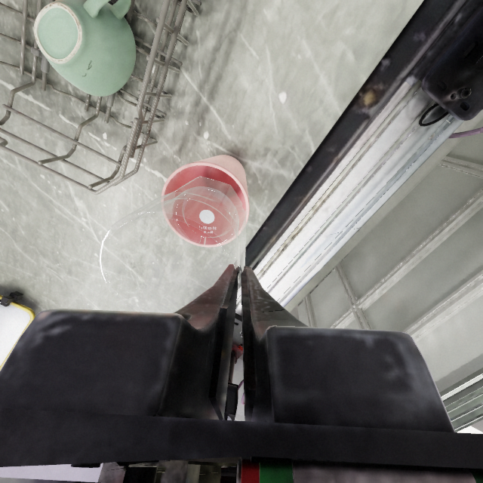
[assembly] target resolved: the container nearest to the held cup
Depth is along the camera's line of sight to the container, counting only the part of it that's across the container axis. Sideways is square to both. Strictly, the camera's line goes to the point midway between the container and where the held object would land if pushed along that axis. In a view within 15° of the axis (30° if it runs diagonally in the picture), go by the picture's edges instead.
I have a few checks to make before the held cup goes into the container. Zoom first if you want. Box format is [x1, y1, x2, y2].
[90, 110, 330, 350]
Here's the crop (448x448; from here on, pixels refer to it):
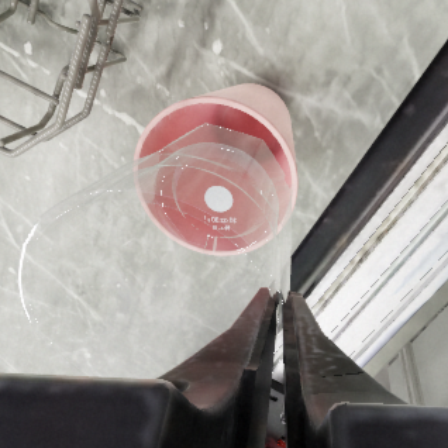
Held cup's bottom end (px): [222, 193]
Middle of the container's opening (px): [214, 182]
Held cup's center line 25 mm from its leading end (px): [207, 218]
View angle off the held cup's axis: 29 deg
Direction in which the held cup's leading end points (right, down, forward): [0.13, -0.51, 0.85]
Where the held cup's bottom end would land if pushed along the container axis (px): [234, 171]
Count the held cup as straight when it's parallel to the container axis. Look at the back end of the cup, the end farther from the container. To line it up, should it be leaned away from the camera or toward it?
Toward it
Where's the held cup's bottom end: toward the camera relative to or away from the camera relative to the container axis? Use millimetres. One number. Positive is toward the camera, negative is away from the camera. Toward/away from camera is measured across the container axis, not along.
+11.8
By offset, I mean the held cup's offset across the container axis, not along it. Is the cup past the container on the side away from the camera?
No
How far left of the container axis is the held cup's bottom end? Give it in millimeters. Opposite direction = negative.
-5.8
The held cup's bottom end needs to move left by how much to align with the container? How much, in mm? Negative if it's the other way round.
+5.8
